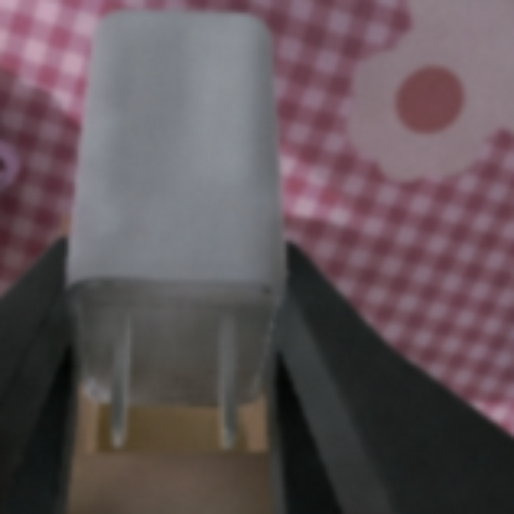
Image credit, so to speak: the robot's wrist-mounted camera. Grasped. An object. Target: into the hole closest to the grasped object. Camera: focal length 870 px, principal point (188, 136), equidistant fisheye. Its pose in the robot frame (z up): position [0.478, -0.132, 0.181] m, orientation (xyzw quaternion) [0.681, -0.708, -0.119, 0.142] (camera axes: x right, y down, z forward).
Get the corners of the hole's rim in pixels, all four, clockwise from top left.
(95, 292), (244, 291), (274, 450), (80, 453)
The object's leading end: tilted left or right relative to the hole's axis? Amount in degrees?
left, 1°
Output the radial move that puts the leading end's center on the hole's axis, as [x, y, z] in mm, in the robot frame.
[0.0, 0.2, 0.1]
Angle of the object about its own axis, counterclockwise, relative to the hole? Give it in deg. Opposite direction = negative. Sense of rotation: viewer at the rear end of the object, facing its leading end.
-2
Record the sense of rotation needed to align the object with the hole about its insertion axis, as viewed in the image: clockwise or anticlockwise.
anticlockwise
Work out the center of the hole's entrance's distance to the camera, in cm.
15.1 cm
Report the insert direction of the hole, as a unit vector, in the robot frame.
[-1.00, 0.05, 0.00]
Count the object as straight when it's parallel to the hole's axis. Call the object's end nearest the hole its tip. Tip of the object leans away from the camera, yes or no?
Yes
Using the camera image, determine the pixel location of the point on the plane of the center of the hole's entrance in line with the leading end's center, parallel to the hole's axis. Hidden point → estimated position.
(174, 362)
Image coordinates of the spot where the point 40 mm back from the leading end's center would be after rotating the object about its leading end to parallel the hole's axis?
(177, 42)
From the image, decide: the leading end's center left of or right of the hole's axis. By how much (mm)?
right, 0.2 mm
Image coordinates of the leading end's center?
(175, 281)
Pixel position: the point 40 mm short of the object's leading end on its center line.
(180, 127)
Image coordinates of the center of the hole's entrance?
(173, 362)
